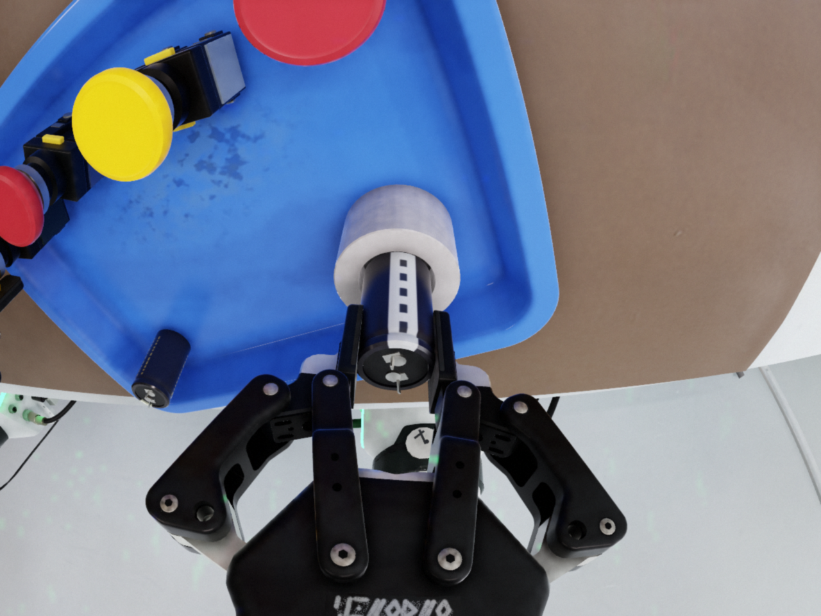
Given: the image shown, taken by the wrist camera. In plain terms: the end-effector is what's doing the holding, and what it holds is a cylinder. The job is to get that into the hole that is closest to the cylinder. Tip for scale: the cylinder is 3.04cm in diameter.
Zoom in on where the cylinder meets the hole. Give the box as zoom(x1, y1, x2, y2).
zoom(280, 150, 540, 410)
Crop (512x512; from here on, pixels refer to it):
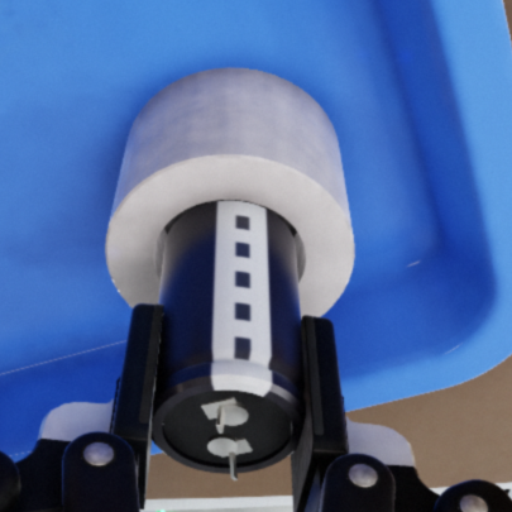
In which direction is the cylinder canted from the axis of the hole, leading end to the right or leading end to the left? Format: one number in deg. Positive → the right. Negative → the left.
0
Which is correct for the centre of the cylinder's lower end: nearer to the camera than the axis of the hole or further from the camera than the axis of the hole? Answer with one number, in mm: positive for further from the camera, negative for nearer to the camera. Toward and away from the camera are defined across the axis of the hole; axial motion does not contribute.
-4
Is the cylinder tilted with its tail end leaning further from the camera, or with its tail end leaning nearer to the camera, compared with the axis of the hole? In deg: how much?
1° further
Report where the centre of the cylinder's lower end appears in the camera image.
(230, 250)
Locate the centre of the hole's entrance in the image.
(229, 261)
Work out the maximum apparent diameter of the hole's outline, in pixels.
152
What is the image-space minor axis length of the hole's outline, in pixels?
116
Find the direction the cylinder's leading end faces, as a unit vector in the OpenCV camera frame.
[-0.01, -0.70, 0.71]
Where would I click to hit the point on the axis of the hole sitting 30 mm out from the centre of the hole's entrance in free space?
(227, 354)
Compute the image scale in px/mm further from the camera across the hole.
3.2
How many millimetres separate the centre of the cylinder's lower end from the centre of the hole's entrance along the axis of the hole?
1 mm
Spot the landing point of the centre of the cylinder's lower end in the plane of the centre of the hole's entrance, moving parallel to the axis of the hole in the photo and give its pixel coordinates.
(230, 248)
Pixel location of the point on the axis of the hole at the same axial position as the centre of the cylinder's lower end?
(229, 262)
